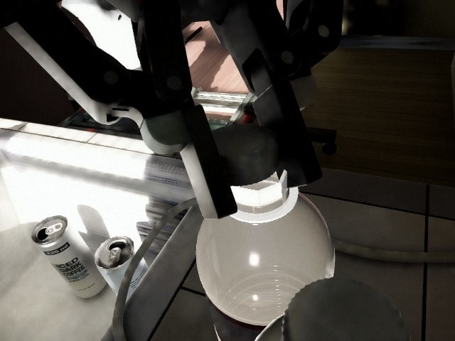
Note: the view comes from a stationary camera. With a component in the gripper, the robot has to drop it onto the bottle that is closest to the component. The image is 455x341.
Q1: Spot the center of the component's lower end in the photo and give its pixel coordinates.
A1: [240, 165]
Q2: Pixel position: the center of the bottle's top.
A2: [256, 171]
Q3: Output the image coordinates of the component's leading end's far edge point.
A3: [238, 146]
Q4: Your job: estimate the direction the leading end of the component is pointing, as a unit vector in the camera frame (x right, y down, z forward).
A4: [0.10, 0.85, 0.52]
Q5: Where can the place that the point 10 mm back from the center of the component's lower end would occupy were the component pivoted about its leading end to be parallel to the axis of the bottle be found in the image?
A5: [237, 143]
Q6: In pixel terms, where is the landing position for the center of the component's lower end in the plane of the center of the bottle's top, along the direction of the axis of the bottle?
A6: [240, 169]
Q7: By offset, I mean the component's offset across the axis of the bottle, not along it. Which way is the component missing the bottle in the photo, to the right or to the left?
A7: It's missing it to the left.
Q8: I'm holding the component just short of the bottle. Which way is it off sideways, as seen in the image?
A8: Left.
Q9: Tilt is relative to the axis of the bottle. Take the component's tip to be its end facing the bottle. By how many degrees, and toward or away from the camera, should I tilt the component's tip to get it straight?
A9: 7 degrees, away from the camera.
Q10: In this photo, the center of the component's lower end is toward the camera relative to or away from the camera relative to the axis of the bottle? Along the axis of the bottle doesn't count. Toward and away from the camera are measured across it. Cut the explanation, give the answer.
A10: away
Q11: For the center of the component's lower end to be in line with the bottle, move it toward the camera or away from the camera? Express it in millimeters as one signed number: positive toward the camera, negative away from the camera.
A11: 2.5
